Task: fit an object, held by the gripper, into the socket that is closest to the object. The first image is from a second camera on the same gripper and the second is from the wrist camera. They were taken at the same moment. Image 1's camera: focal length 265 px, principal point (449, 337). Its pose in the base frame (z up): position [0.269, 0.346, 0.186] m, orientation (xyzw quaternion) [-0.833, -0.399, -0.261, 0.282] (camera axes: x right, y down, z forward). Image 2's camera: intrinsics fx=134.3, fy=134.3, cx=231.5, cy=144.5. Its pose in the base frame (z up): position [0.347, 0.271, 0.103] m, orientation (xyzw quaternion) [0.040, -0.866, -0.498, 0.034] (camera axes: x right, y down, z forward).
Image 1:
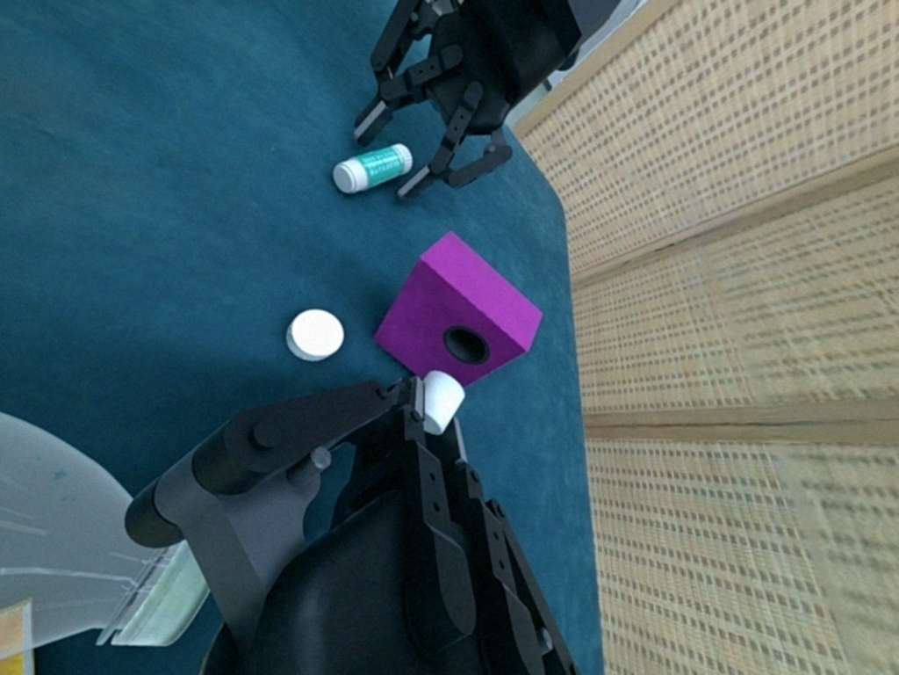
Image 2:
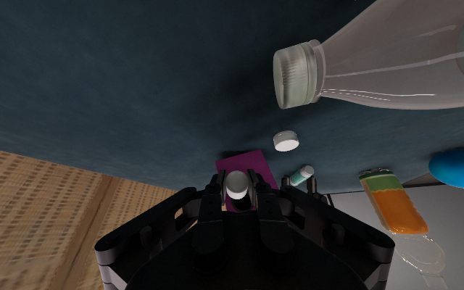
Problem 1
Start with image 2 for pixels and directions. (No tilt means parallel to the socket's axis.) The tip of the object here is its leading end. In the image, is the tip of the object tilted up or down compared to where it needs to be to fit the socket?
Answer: down

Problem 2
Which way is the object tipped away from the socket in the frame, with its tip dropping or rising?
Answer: dropping

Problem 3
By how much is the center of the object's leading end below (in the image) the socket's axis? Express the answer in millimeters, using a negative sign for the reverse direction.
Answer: -9.5

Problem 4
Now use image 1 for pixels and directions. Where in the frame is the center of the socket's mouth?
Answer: (465, 346)

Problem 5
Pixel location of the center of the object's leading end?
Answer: (445, 385)

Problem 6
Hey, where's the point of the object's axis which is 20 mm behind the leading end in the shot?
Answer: (427, 413)

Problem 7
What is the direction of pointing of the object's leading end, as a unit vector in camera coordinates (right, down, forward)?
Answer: [0.50, -0.64, 0.59]

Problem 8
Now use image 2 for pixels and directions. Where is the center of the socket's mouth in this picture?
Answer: (242, 199)

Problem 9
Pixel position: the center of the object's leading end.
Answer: (236, 188)

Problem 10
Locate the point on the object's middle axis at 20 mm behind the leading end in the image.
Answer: (237, 182)

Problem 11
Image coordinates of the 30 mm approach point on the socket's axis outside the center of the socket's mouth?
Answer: (244, 195)

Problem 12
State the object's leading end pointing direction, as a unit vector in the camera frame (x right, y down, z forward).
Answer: [0.02, 0.57, 0.82]

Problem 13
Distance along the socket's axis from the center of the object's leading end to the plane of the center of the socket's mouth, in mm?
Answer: 23.7 mm

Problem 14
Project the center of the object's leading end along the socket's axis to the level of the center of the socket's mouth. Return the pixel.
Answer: (236, 192)

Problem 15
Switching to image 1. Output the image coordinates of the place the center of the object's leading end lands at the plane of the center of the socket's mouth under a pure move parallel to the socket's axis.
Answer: (462, 358)

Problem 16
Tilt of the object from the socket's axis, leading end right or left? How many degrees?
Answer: right, 3 degrees

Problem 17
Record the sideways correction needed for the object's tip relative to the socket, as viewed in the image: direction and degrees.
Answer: Left, 3°
